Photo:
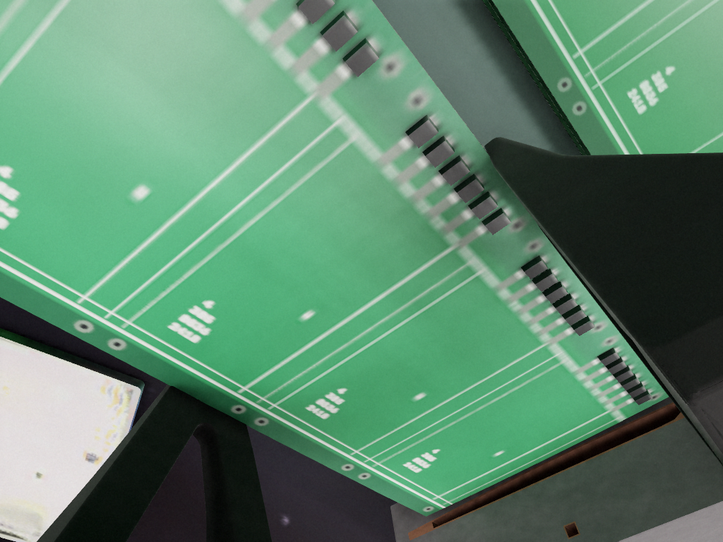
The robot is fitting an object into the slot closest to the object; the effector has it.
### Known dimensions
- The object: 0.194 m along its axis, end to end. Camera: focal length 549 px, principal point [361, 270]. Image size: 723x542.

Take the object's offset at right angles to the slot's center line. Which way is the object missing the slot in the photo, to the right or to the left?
It's missing it to the left.

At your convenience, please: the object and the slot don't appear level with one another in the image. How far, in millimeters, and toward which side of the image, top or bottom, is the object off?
Toward the top, 3 mm
